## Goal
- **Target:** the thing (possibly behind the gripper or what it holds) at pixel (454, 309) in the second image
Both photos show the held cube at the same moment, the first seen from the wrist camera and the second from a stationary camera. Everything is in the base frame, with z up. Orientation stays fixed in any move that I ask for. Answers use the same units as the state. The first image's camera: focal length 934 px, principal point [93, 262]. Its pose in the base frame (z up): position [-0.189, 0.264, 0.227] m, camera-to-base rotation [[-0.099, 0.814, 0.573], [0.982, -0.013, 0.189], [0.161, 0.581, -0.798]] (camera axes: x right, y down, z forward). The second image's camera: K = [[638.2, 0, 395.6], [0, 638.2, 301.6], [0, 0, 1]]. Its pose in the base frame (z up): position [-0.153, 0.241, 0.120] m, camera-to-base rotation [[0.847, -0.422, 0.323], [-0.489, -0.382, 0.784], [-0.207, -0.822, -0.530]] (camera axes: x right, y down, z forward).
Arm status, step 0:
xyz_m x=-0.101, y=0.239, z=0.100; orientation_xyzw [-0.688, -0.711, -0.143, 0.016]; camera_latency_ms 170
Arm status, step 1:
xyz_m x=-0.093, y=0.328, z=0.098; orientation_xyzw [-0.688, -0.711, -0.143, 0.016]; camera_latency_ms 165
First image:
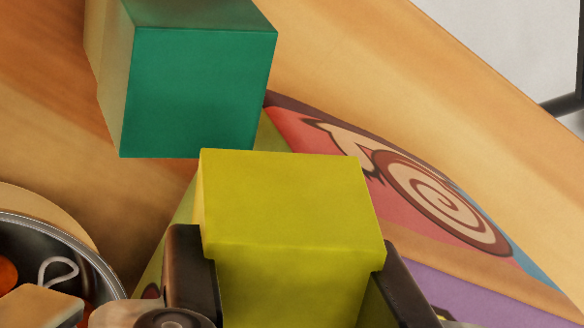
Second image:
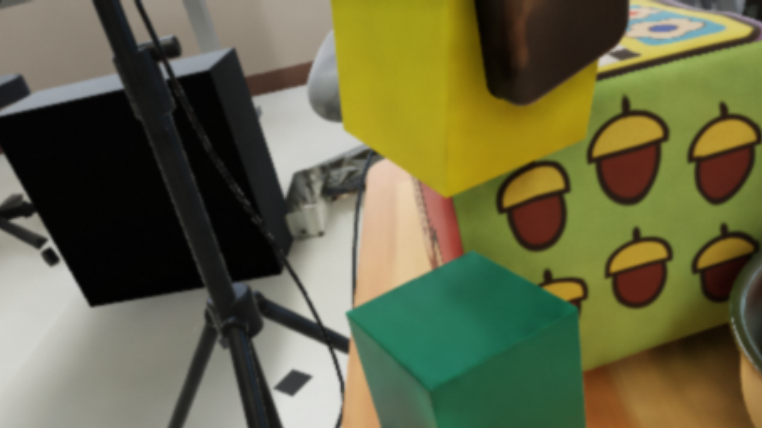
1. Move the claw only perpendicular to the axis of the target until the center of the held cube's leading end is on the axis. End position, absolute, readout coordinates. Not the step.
x=-0.106, y=0.318, z=0.098
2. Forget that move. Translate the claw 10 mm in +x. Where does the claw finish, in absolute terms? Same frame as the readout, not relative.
x=-0.083, y=0.328, z=0.098
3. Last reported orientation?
[-0.688, -0.711, -0.143, 0.016]
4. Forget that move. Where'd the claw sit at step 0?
x=-0.101, y=0.239, z=0.100
